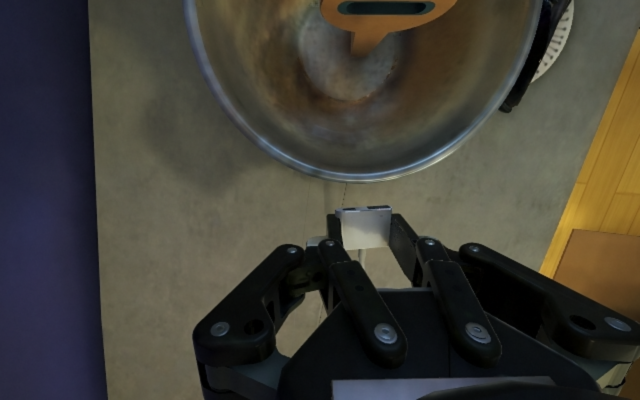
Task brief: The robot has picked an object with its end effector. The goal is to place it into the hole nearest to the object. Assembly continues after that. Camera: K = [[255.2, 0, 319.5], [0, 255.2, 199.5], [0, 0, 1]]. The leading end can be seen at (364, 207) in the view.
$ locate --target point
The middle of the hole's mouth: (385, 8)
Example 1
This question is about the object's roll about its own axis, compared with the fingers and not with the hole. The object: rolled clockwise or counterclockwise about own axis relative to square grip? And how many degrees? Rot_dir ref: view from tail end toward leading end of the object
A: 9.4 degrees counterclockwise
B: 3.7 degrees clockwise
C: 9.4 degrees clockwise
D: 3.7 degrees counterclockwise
C
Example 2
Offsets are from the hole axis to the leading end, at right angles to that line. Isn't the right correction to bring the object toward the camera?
Yes
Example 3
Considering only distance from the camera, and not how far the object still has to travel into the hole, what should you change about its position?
Move it closer to the camera
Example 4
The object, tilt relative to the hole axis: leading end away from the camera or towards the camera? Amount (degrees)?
0.4 degrees away
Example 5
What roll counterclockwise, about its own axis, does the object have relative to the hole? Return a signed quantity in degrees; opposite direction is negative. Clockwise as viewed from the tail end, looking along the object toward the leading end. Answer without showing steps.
-9.7
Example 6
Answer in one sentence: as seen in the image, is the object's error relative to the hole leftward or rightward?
Its error is leftward.
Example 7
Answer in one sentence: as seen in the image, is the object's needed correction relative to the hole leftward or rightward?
Its needed correction is rightward.
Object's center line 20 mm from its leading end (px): (363, 236)
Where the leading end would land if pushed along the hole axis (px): (372, 13)
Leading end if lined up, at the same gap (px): (374, 210)
